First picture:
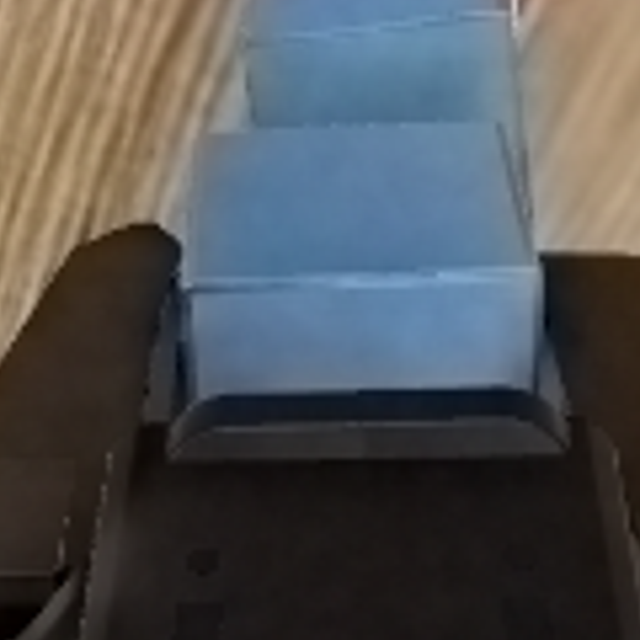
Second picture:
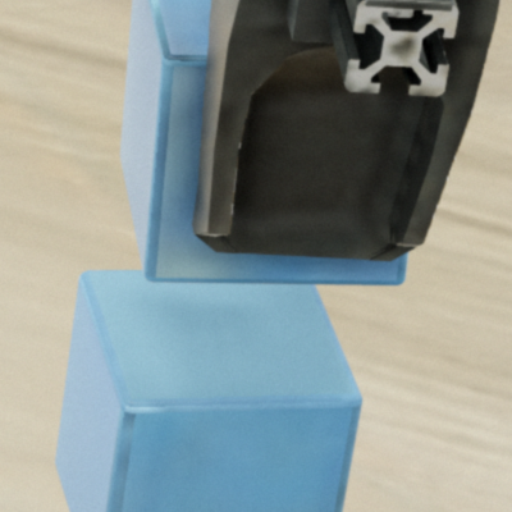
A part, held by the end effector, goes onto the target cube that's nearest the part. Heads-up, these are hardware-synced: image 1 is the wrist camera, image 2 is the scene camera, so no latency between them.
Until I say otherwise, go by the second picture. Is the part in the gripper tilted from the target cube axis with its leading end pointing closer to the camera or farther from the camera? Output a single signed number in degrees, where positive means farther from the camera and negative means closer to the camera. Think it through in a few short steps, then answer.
If it were straight, the part would be seen about 57° from end-on
It's seen about 60° from end-on
Its rear end leans 60 - 57 = 3° farther from the camera, so its leading end points closer to the camera
Final answer: -3

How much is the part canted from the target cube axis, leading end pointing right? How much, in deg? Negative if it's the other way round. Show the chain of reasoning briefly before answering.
Leading end at (259, 220)
10 mm back along its center line: (266, 145)
If it were straight, that would be at (270, 148)
The difference has a component of 4.2 px left
At about 8.7 px/mm, that's 4.2 / 8.7 = 0.5 mm
Its rear end leans asin(0.5 / 10) = 3° that way, so its leading end points right
Final answer: 3

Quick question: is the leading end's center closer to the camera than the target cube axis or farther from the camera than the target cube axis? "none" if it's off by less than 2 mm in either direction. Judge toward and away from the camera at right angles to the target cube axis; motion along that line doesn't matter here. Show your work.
The second picture: leading end at (259, 220), target cube at (219, 331)
The first picture: leading end at (354, 261), target cube at (392, 152)
Let g be the gap along the axis, d the offset away from the second picture's camera, and s the offset to the right in the second picture
s ≈ 2.6 mm
In the second picture it looks 13.5 mm out along the axis: 0.83 g + 0.56 d = 13.5
In the first picture it looks -3.6 mm across the axis (right is positive): 0.98 d - 0.18 s = -3.6
Solving: g = 18.4 mm, d = -3.2 mm
Final answer: Closer

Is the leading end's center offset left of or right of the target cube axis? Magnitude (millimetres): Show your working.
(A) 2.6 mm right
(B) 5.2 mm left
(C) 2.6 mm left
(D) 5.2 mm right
Leading end at (259, 220), target cube at (219, 331)
Gap along the axis ≈ 18.5 mm
Pushed straight on, it lands at (238, 350)
Its miss has a component of 21.6 px right
Scale that way ≈ 8.41 px/mm
Offset = 21.6 / 8.41 = 2.6 mm
Final answer: A

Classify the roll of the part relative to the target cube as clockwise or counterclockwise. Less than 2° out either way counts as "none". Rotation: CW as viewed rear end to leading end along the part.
Clockwise

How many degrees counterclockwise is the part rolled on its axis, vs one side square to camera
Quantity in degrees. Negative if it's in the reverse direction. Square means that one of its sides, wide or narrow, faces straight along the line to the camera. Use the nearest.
10
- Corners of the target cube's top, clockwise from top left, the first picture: (234, 42), (514, 10), (539, 256), (278, 283)
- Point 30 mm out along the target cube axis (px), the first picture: (391, 310)
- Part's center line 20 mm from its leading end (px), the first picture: (362, 373)
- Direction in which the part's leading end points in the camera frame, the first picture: [-0.05, -0.48, 0.87]
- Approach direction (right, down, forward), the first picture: [0.01, -0.52, 0.86]
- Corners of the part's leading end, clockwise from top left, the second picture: (118, 155), (369, 159), (406, 289), (142, 285)
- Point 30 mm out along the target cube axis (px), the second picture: (252, 119)
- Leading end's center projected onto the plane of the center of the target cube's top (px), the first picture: (357, 168)

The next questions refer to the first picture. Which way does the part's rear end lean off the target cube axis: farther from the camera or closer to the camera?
Closer
